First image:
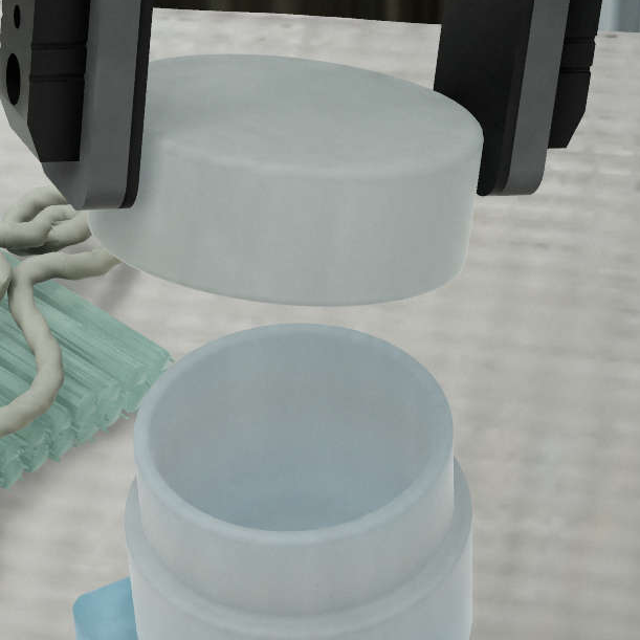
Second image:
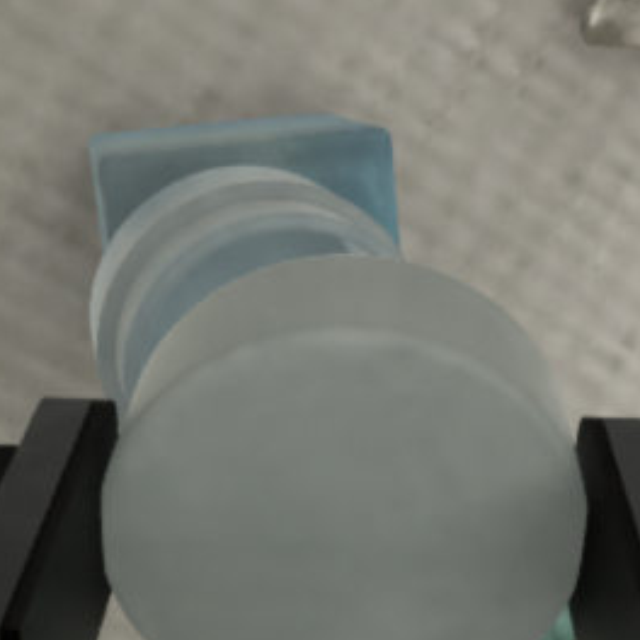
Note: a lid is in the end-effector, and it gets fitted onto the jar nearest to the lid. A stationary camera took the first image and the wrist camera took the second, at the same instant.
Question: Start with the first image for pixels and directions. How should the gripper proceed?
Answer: Swing the lid's tail end 9° to the left and 19° nearer to the camera, pivoting on its leading end. Move the lid 0.7 mm to the right. Then push it straight on.
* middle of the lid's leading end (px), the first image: [276, 238]
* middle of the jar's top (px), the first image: [292, 425]
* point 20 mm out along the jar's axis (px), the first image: [286, 318]
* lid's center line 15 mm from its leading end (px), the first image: [288, 130]
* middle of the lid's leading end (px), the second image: [351, 447]
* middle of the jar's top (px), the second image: [288, 370]
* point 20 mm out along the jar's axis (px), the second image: [319, 411]
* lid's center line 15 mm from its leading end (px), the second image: [346, 526]
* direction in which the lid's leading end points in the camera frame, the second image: [-0.06, -0.44, 0.90]
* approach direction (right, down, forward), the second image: [-0.33, -0.19, 0.92]
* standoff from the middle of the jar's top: 34.1 mm
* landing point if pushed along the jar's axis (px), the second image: [293, 371]
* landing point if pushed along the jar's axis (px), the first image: [287, 426]
